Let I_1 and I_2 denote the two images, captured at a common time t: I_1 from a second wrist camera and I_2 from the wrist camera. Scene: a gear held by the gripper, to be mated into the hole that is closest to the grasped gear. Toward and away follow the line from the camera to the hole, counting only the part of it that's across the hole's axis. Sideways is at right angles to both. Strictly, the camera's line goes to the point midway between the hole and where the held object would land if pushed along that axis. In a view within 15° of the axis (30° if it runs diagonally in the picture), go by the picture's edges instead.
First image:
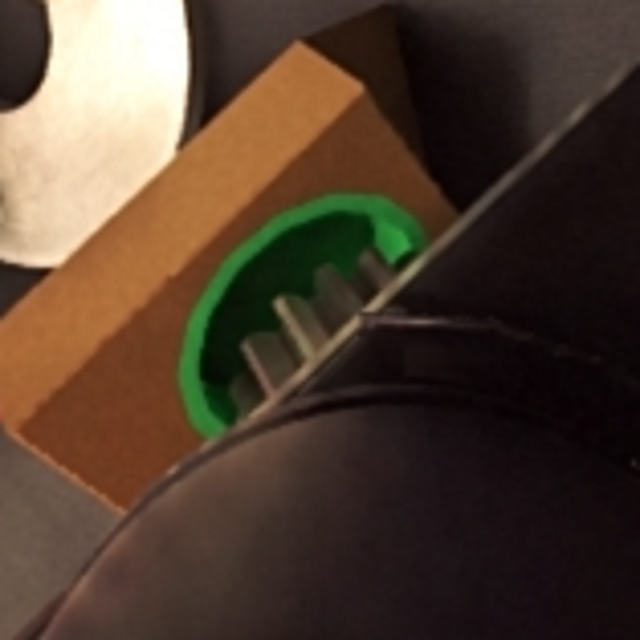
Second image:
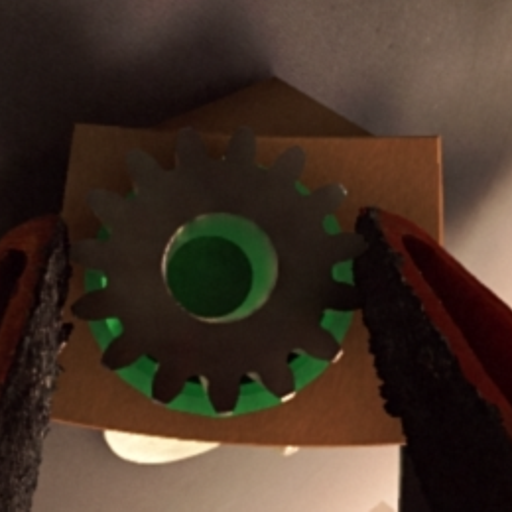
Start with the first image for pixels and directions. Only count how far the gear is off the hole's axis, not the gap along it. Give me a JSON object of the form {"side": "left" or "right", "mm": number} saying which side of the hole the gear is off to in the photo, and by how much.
{"side": "right", "mm": 1.3}
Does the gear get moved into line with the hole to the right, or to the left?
left
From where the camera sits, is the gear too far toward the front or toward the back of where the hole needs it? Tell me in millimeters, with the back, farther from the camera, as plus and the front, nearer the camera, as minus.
+1.9 mm
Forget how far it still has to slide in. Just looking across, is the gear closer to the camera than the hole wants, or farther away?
farther away
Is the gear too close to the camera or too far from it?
Too far
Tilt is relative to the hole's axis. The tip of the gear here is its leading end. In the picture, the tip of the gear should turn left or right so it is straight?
left
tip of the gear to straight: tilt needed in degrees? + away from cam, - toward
+3°
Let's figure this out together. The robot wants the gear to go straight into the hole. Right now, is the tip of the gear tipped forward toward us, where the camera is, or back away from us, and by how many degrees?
Forward toward us, 3 degrees.
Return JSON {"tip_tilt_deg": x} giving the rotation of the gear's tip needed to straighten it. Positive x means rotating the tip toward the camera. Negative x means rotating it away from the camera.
{"tip_tilt_deg": -3}
